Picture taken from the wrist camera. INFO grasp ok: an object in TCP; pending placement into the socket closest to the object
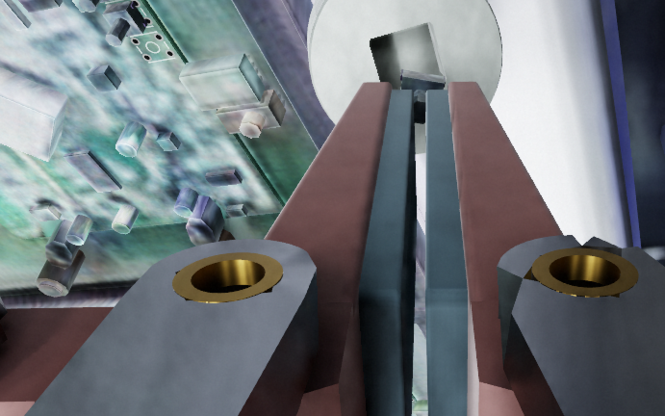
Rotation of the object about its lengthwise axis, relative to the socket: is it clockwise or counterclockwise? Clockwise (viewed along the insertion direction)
Clockwise
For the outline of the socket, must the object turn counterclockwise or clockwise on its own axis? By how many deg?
23° counterclockwise
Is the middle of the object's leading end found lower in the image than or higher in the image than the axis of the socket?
Lower
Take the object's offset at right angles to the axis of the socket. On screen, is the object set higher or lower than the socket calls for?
lower
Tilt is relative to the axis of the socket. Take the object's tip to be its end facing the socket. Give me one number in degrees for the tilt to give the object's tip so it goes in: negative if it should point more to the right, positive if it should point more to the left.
+9°
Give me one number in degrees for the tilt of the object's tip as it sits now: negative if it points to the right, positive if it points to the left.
-9°
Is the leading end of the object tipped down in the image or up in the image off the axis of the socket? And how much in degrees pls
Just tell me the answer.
4° up
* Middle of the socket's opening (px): (408, 61)
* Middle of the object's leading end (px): (420, 89)
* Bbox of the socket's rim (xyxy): [367, 21, 447, 101]
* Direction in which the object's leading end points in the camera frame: [-0.04, -0.52, 0.85]
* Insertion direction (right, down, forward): [-0.19, -0.45, 0.87]
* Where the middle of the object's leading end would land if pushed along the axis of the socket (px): (414, 81)
